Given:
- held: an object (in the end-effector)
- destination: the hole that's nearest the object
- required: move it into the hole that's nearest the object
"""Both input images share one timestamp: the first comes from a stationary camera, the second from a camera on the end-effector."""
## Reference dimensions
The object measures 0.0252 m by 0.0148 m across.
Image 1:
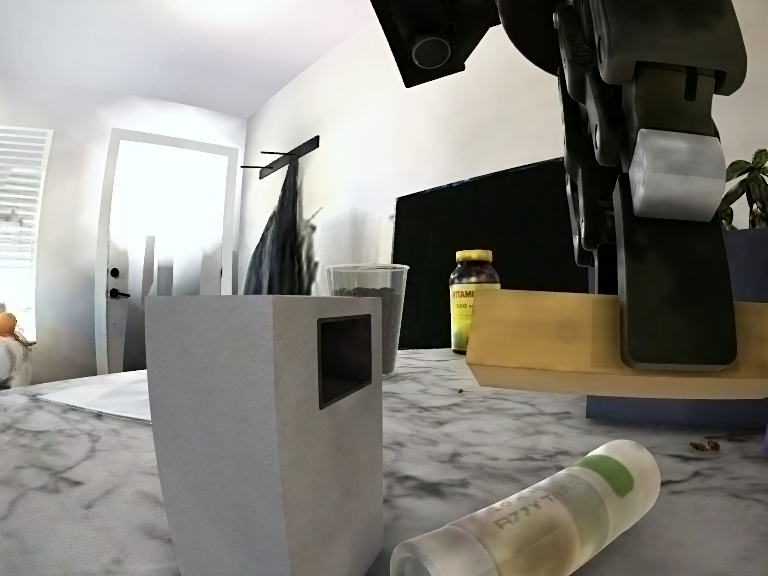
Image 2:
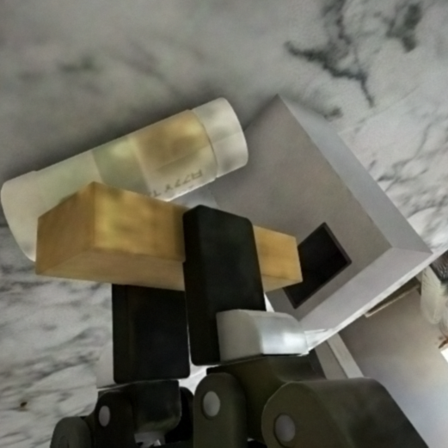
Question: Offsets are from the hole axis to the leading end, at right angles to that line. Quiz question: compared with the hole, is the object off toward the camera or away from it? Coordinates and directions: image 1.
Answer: Toward it
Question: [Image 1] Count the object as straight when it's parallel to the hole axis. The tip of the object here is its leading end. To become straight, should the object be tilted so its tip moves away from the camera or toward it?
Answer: It should be tilted so its tip moves toward the camera.
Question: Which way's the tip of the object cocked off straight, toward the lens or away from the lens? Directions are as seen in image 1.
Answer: Away
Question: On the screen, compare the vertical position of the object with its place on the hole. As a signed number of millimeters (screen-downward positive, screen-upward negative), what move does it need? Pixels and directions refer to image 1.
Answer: +3.8 mm
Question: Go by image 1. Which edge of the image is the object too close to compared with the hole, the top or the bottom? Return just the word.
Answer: top
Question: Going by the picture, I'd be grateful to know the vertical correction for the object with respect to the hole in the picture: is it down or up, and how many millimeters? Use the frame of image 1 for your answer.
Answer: Down, 3.8 mm
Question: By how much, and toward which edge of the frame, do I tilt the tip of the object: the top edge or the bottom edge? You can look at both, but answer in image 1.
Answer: 4° toward the bottom edge
